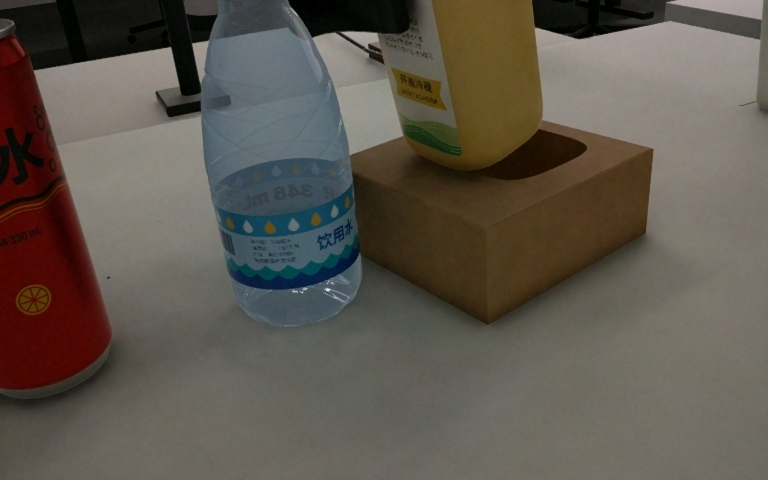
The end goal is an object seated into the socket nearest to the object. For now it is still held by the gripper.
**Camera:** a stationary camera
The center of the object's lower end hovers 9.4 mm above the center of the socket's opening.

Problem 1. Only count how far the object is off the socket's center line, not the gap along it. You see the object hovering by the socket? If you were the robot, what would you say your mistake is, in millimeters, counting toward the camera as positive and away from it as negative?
+2.3 mm
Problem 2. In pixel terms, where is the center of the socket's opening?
(509, 149)
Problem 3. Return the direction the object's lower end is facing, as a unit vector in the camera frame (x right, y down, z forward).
[0.23, 0.76, 0.61]
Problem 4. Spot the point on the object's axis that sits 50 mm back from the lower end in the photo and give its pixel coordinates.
(458, 47)
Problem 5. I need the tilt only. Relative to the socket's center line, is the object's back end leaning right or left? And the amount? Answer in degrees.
left, 7.2°
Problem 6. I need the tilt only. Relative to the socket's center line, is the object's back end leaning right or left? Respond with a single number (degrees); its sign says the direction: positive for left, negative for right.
7.2
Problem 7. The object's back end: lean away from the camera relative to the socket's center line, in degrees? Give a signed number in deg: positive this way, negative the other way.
-11.8
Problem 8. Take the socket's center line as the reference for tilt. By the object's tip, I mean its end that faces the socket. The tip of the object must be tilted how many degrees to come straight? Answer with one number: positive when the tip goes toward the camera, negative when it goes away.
+11.8°
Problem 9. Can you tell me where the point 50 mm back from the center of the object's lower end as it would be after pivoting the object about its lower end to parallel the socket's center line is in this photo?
(471, 38)
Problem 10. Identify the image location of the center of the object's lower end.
(474, 135)
